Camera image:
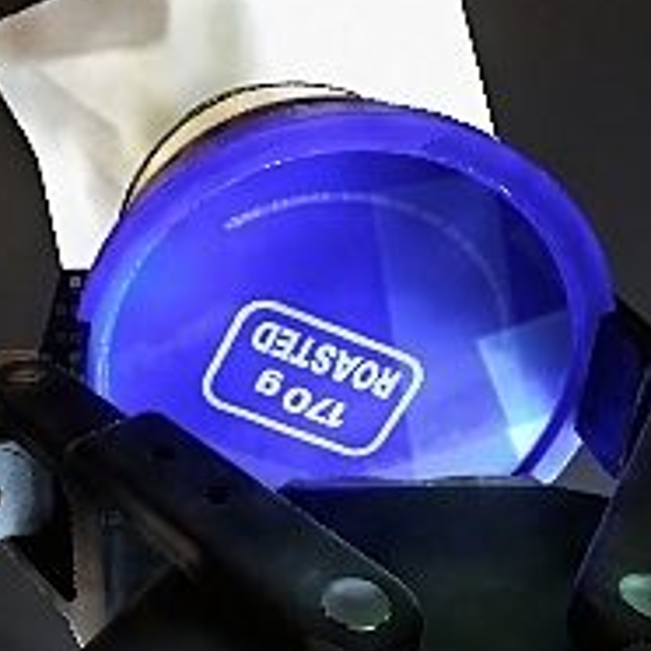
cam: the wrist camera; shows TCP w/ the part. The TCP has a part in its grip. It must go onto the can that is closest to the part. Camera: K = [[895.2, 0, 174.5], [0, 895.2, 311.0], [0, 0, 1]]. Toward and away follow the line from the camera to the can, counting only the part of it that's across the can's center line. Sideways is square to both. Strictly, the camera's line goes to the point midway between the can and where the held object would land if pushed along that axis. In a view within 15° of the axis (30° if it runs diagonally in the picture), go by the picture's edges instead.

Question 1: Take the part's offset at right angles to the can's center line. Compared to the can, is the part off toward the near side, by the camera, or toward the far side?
Toward the far side, 1.2 mm.
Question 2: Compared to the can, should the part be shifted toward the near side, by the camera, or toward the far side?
Toward the near side, 1.2 mm.
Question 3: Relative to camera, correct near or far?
Near
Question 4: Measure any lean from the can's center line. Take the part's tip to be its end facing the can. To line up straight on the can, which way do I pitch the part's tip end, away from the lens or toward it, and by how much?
Away from the lens, 11°
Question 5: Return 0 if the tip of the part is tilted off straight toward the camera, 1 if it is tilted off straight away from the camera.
0
